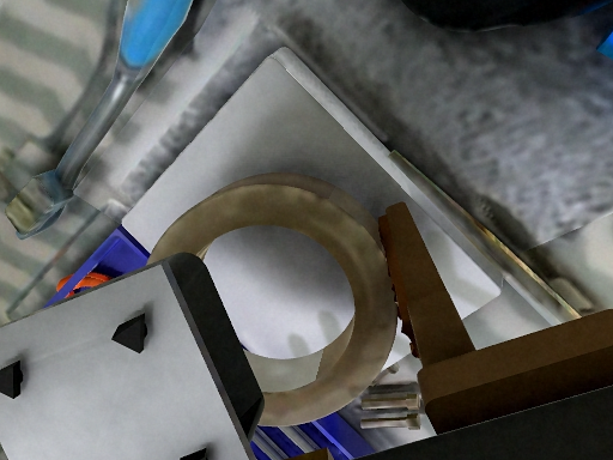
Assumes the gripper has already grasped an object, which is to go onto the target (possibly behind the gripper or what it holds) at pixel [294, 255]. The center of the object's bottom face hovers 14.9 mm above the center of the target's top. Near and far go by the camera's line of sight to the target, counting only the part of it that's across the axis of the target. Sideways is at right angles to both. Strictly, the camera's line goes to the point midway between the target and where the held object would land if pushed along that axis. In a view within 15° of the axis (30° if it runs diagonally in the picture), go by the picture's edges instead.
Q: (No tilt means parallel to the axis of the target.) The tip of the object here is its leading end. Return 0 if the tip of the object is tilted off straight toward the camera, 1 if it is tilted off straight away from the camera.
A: 1
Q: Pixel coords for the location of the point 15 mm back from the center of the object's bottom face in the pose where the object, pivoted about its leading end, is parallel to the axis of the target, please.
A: (256, 318)
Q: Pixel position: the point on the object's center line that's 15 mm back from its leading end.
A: (267, 304)
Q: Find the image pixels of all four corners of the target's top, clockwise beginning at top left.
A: (270, 51), (507, 292), (314, 418), (116, 223)
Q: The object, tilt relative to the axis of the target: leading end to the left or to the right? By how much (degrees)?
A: left, 1°
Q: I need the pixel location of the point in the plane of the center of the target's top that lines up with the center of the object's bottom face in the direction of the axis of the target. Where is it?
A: (296, 256)
